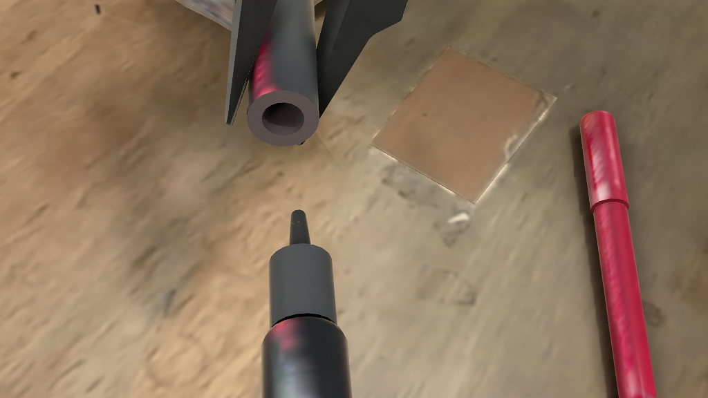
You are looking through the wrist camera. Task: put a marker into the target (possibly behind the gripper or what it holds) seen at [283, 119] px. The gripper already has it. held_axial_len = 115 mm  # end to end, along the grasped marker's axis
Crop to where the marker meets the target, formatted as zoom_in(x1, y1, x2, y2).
zoom_in(140, 20, 450, 330)
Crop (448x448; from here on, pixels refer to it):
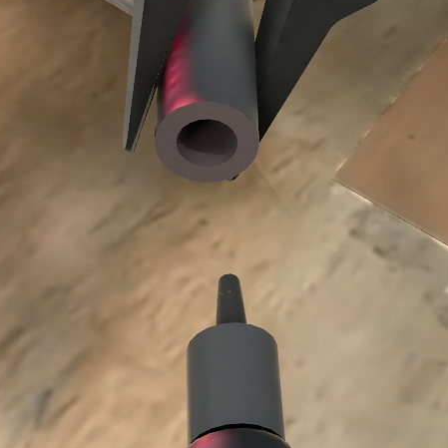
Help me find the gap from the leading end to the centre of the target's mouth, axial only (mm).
23 mm
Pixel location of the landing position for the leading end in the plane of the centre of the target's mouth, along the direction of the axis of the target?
(227, 166)
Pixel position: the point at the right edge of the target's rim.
(238, 143)
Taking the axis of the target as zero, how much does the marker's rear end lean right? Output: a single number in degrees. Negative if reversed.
+1
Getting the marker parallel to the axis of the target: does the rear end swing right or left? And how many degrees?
Left, 1°
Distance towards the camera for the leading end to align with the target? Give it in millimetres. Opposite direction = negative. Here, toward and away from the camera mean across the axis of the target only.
+4
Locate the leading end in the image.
(228, 279)
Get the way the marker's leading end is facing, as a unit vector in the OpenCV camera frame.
[-0.08, -0.73, 0.68]
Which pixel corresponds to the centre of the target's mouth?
(207, 143)
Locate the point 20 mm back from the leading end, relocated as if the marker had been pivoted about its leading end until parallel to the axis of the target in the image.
(230, 398)
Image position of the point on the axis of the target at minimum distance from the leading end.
(206, 256)
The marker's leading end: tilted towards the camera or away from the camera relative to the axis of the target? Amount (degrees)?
Towards, 1°
